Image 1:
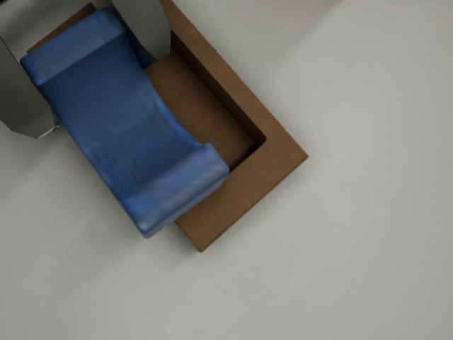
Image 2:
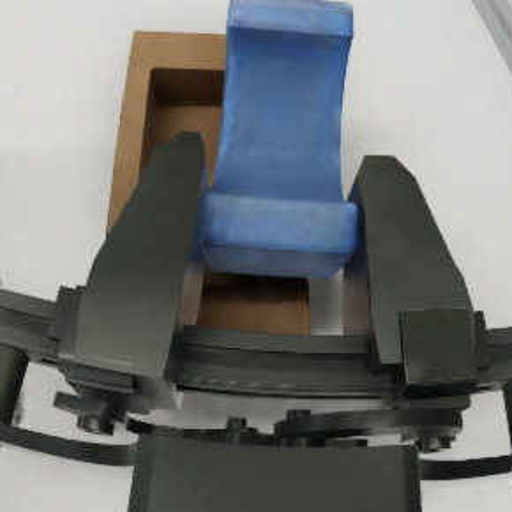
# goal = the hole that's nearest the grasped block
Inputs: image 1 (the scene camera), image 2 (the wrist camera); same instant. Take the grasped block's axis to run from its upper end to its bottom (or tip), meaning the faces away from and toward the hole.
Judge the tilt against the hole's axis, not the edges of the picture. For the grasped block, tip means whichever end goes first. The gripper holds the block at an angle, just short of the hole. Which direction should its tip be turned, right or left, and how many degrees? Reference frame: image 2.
Left, 2.0 degrees
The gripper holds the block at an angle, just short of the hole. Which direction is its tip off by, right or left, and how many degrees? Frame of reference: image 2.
Right, 2.0 degrees
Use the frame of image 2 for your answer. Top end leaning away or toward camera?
toward
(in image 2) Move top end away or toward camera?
away
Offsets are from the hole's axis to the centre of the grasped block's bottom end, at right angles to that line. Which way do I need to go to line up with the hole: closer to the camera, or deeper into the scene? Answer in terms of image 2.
Closer to the camera.
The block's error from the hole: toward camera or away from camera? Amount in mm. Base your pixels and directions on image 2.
Away from camera, 2.4 mm.
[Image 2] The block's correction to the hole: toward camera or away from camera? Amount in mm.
Toward camera, 2.4 mm.
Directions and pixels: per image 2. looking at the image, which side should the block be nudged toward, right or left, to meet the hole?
left
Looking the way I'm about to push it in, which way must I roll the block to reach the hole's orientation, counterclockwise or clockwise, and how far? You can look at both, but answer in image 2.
Counterclockwise, 5.0°.
